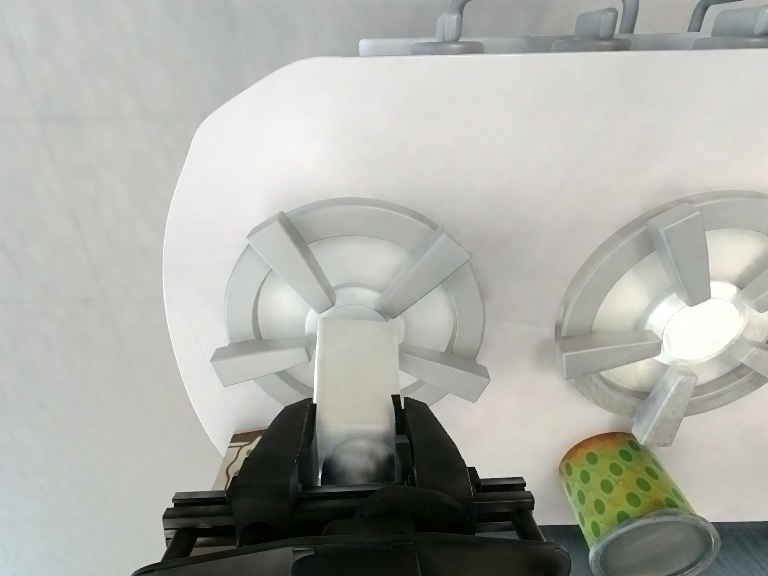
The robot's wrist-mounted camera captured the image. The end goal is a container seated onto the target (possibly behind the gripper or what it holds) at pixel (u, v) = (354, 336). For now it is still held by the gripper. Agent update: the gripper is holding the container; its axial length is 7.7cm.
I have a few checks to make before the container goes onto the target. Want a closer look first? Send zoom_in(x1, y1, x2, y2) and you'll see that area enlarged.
zoom_in(200, 210, 510, 520)
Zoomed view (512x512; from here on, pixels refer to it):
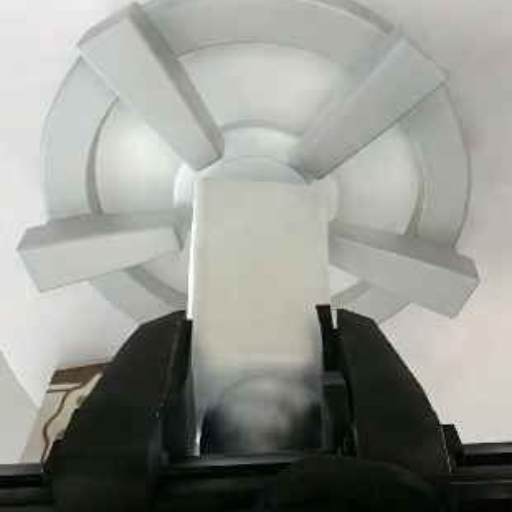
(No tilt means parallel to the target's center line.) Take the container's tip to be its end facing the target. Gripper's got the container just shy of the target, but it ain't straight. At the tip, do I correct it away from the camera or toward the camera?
Away
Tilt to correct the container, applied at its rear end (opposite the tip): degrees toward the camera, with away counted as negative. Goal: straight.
4°
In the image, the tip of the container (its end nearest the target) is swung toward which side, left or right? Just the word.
left
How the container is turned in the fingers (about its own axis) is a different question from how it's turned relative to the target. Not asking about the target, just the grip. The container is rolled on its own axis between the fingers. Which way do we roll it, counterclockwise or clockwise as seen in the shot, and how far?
Counterclockwise, 7°
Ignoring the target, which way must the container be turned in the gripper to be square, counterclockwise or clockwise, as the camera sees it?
It must be turned counterclockwise in the gripper.
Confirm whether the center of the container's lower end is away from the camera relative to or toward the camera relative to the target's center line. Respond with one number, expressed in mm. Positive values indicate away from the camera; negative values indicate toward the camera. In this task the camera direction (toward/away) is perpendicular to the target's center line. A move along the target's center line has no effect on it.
-3
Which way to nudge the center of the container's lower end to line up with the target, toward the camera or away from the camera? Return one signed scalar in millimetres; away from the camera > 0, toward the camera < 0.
3
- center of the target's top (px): (255, 209)
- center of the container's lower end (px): (255, 230)
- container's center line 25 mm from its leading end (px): (255, 296)
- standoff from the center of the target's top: 15 mm
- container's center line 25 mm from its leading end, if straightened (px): (249, 290)
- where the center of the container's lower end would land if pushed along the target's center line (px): (257, 200)
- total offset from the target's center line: 3 mm
